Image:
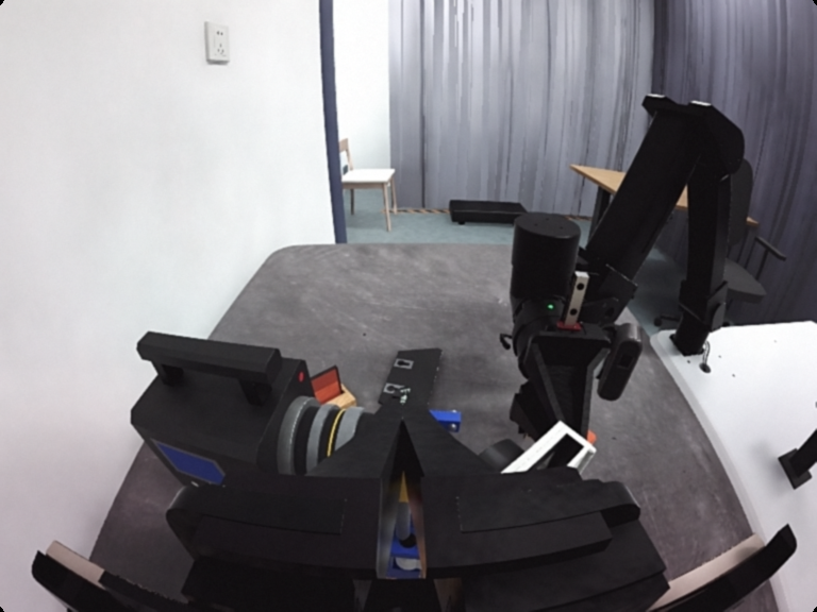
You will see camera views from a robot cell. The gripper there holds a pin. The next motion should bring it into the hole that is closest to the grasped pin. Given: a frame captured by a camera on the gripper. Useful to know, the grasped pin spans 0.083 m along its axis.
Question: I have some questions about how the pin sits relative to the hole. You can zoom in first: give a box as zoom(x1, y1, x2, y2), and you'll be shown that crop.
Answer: zoom(330, 470, 440, 580)
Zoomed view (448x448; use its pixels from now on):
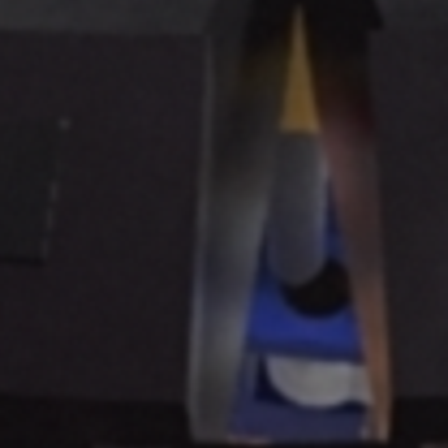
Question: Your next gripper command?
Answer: Swing the pin's back end 5.7 deg to the near side, pivoting on its leading end. Move the pin 2.5 mm right and 1.8 mm to the near side. Then slide it straight in.
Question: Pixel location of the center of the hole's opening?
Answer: [317, 286]
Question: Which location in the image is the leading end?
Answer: [296, 273]
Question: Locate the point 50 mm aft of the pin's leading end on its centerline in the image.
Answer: [292, 79]
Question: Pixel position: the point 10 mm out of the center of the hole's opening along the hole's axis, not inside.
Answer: [316, 263]
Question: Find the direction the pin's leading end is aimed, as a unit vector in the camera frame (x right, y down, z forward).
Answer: [-0.01, 0.88, 0.47]
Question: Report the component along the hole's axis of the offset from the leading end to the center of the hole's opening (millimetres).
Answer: 0.9 mm
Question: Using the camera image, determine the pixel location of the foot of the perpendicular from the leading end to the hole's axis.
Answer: [317, 284]
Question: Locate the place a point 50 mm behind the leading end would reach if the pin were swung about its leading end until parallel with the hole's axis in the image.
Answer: [284, 122]
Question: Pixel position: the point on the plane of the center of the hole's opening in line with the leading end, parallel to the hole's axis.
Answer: [296, 275]
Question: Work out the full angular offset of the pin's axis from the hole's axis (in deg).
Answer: 5.8 deg
